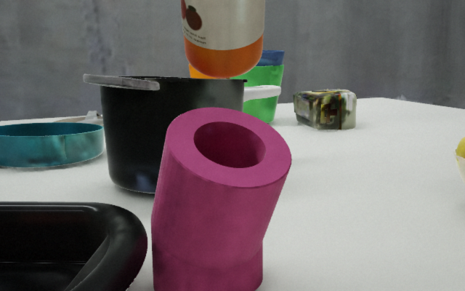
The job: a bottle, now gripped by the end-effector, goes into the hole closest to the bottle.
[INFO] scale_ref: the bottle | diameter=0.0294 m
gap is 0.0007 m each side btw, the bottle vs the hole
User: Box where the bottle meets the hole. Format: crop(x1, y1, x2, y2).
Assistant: crop(90, 0, 320, 230)
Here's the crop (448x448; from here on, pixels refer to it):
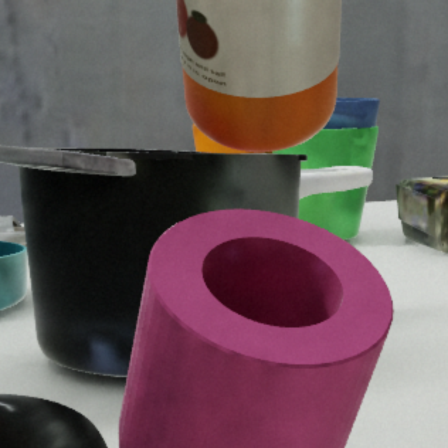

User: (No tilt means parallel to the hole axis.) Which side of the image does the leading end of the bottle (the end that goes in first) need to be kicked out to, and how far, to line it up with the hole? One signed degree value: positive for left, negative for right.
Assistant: 12.2°

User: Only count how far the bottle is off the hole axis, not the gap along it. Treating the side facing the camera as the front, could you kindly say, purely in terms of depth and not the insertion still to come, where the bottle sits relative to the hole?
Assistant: Behind it

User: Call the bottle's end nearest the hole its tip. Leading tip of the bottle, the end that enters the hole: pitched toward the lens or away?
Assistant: Away

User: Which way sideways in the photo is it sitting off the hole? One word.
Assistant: left

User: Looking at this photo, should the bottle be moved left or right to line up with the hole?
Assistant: It should be moved right.

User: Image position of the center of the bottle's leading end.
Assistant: [261, 120]

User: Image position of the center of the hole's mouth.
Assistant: [273, 280]

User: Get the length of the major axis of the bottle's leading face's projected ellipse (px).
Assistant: 127 px

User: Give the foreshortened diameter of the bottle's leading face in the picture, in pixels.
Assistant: 72 px

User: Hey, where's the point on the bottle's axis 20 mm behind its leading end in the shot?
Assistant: [259, 28]

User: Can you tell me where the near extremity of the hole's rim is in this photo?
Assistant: [263, 324]

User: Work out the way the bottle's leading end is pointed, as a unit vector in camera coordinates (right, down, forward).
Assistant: [0.01, 0.73, 0.69]

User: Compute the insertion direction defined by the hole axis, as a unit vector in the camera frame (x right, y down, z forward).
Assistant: [-0.22, 0.78, 0.59]

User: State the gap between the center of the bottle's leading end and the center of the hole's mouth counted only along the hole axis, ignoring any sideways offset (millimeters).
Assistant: 34 mm

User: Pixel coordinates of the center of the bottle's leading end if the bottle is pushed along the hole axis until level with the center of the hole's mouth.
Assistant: [227, 259]

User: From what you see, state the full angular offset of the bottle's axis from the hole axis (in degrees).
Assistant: 14.6 degrees
